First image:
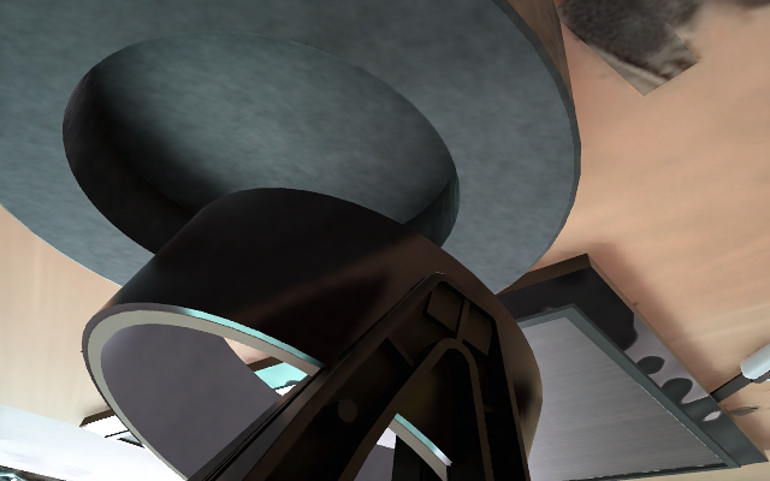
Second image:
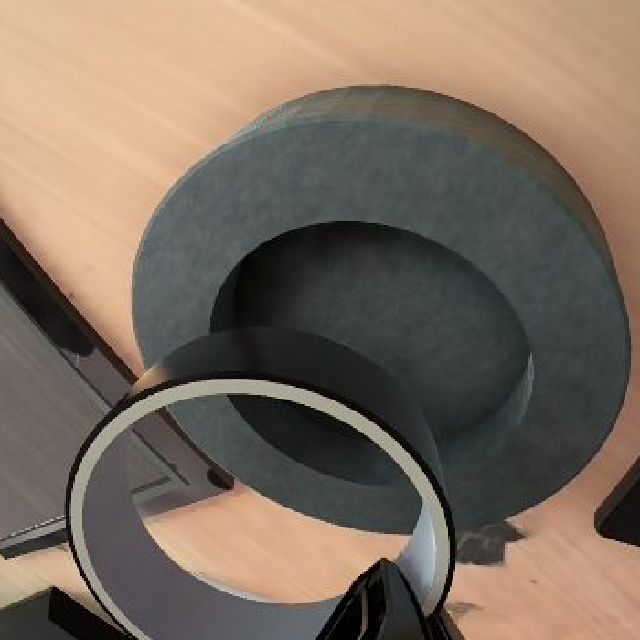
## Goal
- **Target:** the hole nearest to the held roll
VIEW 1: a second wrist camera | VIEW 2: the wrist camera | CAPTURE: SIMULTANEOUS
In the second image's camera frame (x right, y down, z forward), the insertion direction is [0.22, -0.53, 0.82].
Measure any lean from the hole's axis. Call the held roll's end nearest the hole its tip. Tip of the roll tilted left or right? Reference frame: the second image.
Left
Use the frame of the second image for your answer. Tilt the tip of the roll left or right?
Right
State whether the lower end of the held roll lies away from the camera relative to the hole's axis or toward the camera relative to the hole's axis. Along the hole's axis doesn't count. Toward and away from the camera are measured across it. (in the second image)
away
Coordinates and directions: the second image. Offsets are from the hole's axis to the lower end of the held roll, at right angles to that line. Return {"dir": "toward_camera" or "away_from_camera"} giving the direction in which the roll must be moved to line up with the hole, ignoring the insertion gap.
{"dir": "toward_camera"}
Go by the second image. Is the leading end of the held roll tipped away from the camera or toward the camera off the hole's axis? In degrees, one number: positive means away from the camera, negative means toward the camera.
+21
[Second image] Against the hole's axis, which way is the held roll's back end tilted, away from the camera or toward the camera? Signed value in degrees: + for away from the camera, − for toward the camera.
-21
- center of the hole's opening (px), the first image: (267, 197)
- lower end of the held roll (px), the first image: (346, 347)
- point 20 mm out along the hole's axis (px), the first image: (248, 272)
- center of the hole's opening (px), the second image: (364, 374)
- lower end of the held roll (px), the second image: (271, 489)
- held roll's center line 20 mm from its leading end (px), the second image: (259, 534)
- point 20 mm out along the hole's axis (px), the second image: (346, 426)
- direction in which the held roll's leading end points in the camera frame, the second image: [0.02, -0.24, 0.97]
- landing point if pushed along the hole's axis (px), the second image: (301, 418)
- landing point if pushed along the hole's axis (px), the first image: (358, 246)
